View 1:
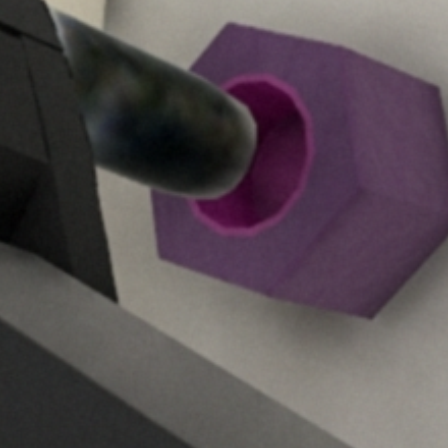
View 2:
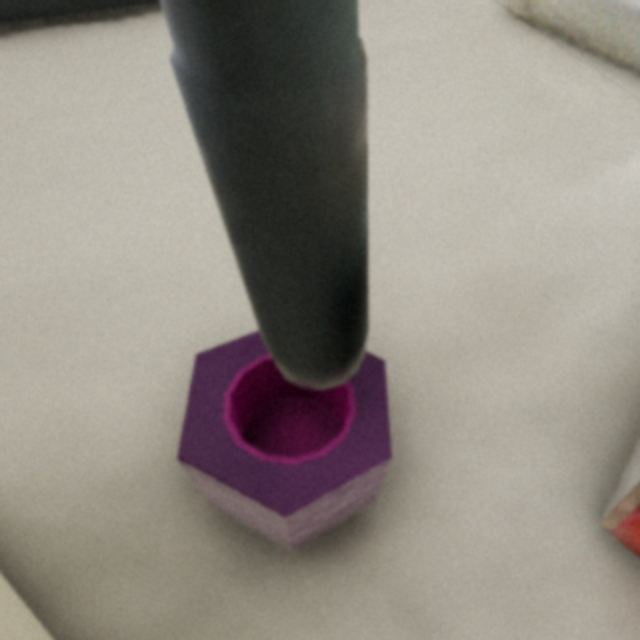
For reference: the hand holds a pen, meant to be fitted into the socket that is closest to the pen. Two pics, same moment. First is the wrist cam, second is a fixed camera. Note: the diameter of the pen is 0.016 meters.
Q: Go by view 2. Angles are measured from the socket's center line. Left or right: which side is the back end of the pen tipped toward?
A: Left
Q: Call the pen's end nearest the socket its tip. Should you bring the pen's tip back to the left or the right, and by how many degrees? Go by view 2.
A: The left, 6°
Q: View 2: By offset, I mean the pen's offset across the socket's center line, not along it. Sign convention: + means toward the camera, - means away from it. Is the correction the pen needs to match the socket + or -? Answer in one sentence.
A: The correction is +.
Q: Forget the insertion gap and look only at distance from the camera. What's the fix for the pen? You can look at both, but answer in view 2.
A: Move it toward the camera.
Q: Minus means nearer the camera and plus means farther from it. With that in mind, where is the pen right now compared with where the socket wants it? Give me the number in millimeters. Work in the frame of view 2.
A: +1.8 mm
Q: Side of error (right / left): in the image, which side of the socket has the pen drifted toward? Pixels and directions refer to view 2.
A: Right
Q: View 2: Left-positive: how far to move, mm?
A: 5.2 mm
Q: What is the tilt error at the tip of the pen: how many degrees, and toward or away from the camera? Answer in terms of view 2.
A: 2° toward the camera
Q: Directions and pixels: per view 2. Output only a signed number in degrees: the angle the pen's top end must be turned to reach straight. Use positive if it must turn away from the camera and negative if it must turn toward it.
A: -2
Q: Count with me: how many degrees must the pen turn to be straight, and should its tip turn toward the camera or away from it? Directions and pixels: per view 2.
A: 2 degrees, away from the camera.
